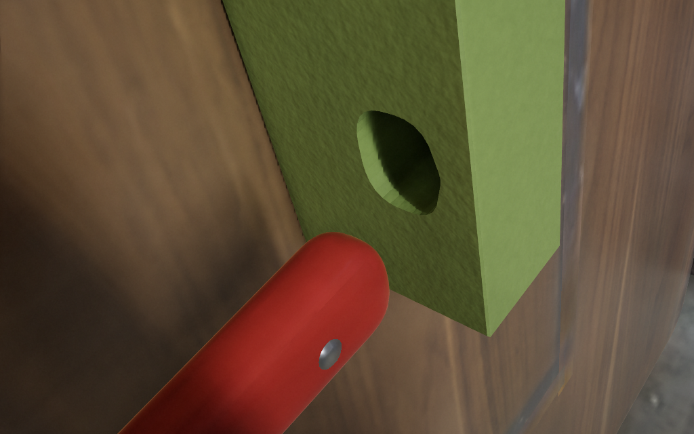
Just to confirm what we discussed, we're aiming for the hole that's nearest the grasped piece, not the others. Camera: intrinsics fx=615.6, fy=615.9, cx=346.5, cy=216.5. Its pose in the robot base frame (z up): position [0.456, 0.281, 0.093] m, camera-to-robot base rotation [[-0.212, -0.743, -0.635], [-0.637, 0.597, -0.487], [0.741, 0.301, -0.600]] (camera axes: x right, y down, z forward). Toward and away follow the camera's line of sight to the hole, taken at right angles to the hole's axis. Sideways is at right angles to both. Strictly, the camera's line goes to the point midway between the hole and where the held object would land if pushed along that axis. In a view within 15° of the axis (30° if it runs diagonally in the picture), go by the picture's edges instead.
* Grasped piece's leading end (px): (368, 258)

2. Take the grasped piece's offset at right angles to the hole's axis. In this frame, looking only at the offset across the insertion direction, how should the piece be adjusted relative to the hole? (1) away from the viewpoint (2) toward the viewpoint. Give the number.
1

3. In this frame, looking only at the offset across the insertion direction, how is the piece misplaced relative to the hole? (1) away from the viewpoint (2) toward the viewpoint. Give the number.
2

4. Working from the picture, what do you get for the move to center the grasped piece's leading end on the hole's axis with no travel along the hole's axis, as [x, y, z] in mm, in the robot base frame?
[3.3, 0.0, -6.7]
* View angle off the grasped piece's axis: 62 deg
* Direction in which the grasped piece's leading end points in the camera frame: [0.62, -0.61, 0.50]
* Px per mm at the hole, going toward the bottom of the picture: 6.2

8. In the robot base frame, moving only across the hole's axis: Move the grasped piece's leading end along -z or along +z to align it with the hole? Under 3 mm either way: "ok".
-z

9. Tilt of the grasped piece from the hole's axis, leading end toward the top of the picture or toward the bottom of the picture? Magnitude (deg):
Up, 1 deg

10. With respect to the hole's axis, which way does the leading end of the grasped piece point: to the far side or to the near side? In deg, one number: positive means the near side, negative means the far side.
-1

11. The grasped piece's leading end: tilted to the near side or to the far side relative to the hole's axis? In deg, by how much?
Far side, 1 deg

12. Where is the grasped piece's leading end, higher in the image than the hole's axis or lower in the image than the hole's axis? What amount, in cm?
Lower, 0.72 cm

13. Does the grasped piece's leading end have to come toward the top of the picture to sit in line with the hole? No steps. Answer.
Yes
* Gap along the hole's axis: 1.67 cm
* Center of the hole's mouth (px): (396, 164)
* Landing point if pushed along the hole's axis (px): (433, 192)

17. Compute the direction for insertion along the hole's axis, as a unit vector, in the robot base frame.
[0.00, -1.00, 0.00]
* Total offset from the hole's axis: 0.75 cm
